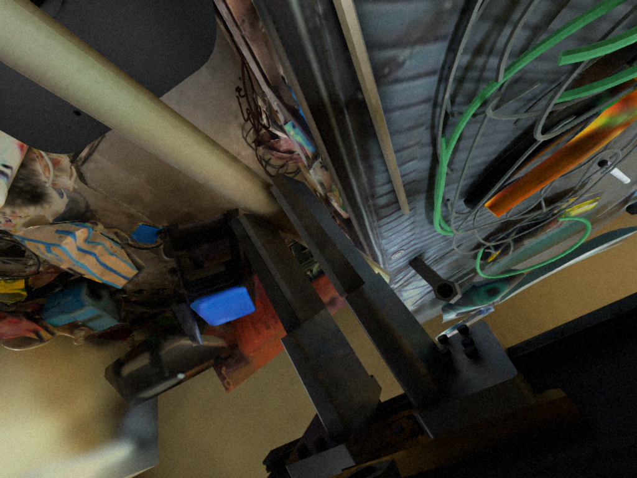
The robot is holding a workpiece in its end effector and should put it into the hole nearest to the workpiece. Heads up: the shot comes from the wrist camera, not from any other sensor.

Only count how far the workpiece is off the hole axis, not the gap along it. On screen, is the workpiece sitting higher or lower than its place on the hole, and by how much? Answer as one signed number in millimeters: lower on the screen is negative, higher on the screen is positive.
-3.0 mm
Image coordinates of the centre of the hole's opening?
[444, 290]
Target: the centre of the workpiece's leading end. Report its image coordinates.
[379, 279]
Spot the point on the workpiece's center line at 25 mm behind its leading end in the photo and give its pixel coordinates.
[361, 266]
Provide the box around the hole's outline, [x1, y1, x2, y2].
[436, 282, 452, 297]
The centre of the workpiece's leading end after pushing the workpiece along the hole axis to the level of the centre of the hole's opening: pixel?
[431, 293]
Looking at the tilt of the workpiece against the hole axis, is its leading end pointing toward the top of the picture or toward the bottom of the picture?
Down
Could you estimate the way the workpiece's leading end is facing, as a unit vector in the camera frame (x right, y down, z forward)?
[0.63, 0.43, 0.65]
